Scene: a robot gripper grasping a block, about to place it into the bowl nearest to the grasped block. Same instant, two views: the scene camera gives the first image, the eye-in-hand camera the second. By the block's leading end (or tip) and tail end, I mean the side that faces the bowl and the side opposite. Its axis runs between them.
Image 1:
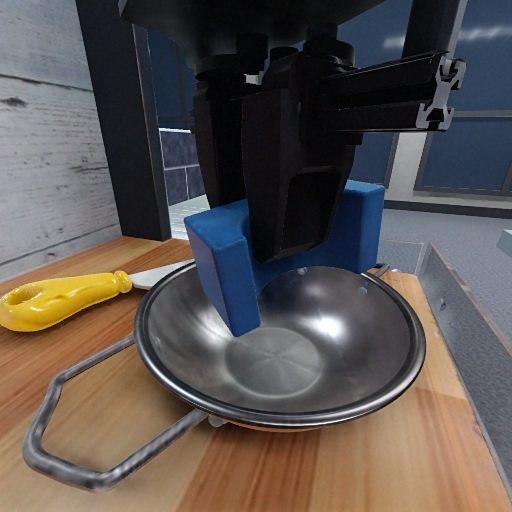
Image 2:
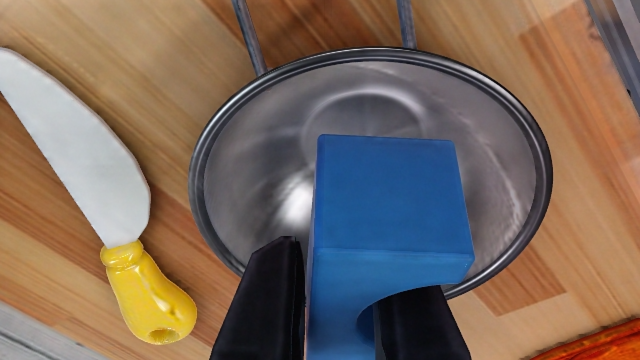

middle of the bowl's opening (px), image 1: [276, 296]
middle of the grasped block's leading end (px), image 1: [289, 279]
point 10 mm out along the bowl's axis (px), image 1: [277, 273]
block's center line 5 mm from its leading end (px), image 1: [288, 267]
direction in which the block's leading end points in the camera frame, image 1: [0.14, 0.86, 0.49]
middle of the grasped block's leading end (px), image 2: [370, 211]
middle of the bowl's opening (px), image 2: [367, 210]
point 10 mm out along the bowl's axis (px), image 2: [368, 238]
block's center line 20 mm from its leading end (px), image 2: [373, 282]
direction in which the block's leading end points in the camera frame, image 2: [0.02, -0.79, 0.61]
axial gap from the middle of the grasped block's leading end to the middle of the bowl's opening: 6 mm
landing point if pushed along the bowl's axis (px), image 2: [369, 195]
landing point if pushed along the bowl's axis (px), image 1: [288, 293]
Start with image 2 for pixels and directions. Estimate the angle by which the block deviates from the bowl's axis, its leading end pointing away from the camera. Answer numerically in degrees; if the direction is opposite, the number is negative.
-10
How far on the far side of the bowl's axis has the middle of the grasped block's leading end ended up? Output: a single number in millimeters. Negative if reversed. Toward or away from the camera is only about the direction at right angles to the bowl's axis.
-6
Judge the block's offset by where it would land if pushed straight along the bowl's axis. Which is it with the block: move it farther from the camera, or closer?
Move it farther from the camera, 6 mm.
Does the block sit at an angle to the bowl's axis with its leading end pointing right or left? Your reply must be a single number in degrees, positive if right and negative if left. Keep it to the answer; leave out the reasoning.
0
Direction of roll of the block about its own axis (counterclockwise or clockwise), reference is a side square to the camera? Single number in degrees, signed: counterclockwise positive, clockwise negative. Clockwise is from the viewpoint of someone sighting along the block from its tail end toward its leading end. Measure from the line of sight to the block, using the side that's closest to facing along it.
-9
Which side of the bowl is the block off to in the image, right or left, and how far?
Right, 1 mm
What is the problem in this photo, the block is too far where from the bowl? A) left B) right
B
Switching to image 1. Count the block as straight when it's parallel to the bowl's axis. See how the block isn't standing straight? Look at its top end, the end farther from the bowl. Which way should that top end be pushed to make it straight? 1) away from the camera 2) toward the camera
1
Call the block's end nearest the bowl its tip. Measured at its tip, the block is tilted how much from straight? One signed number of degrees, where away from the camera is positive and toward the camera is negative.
+7°
